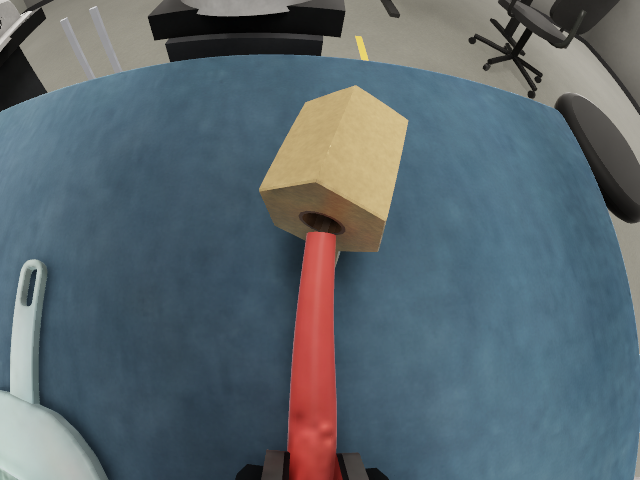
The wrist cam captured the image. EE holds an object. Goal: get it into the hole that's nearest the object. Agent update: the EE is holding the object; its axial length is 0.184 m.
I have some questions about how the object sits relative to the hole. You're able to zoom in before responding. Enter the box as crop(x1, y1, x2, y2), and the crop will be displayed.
crop(240, 210, 440, 410)
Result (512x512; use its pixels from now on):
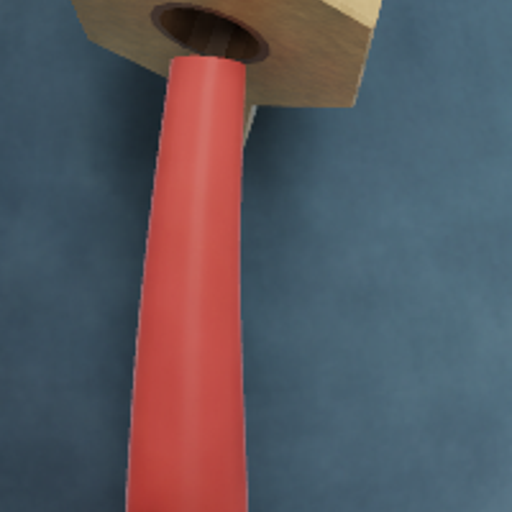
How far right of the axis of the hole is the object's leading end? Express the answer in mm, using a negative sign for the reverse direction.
1
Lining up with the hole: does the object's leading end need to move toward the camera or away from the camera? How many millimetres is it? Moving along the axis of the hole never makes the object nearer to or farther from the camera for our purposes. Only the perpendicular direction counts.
0 mm
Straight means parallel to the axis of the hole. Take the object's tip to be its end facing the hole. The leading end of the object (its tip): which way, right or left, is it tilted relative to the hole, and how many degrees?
Left, 15.1°
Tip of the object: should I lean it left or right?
Right.
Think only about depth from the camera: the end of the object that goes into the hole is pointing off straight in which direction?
Toward the camera
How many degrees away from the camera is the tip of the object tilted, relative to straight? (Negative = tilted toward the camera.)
-12.2°
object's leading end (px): [208, 63]
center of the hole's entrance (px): [209, 34]
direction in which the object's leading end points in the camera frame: [0.07, -0.98, 0.17]
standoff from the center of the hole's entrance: 3 mm
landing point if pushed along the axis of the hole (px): [217, 37]
